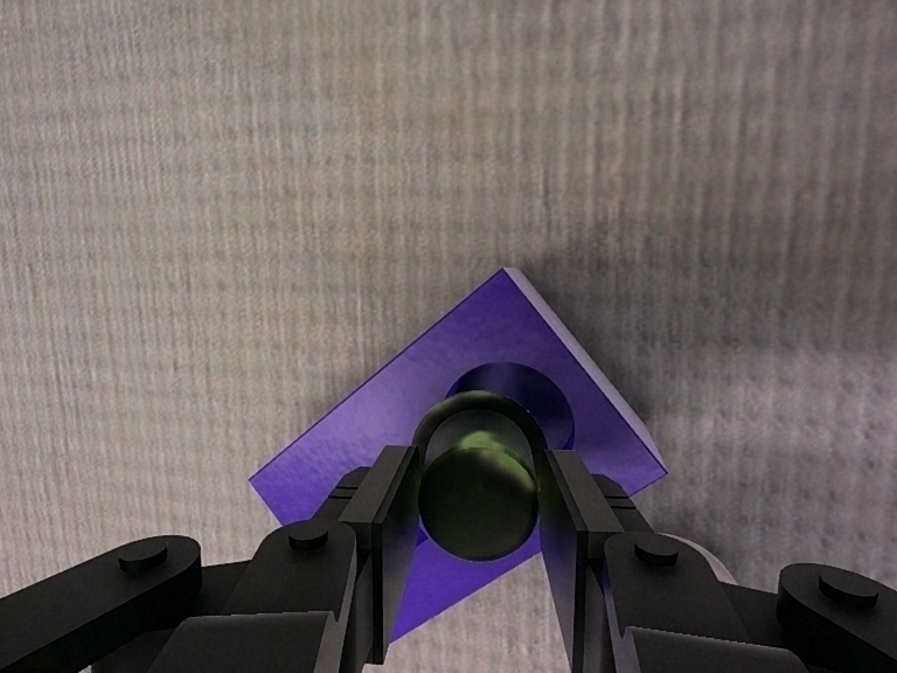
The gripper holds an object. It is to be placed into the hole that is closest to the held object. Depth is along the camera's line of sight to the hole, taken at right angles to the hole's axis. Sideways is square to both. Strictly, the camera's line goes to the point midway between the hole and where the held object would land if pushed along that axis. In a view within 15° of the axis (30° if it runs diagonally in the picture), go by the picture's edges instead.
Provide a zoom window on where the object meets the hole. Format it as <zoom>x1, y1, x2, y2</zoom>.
<zoom>370, 340, 690, 660</zoom>
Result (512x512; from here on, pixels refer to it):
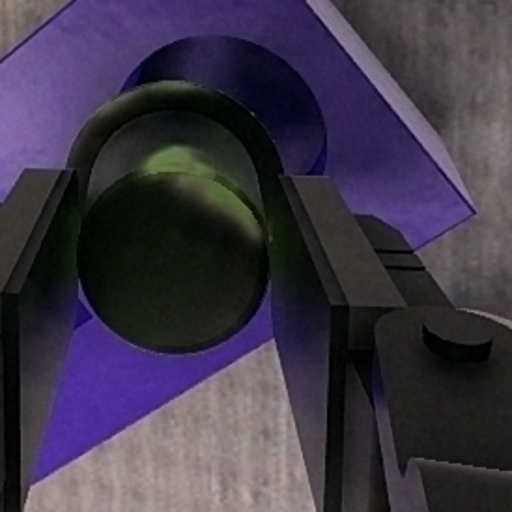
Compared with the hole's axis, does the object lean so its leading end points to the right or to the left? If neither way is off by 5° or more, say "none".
Left
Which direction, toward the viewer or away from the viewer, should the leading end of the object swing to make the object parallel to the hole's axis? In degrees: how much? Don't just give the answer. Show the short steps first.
Leading end at (173, 188)
20 mm back along its center line: (173, 238)
If it were straight, that would be at (145, 245)
The difference has a component of 17.9 px toward the viewer
At about 7.04 px/mm, that's 17.9 / 7.04 = 2.5 mm
Its tail end leans asin(2.5 / 20) = 7° that way, so its leading end points away from the viewer
So: Toward, 7°
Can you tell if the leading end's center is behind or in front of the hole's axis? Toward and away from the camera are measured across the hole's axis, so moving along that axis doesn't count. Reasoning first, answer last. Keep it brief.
Leading end at (173, 188), hole at (215, 141)
Gap along the axis ≈ 13.1 mm
Pushed straight in, it lands at (187, 160)
Its miss has a component of 29.3 px away from the viewer
Scale that way ≈ 5.53 px/mm
Offset = 29.3 / 5.53 = 5.3 mm
So: Behind
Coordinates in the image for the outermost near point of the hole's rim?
(260, 45)
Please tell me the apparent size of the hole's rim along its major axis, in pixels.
222 px
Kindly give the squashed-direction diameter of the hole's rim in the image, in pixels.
205 px
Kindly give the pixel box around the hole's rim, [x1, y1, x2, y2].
[110, 34, 327, 244]
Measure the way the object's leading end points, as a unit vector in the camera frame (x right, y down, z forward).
[0.06, -0.07, 1.00]
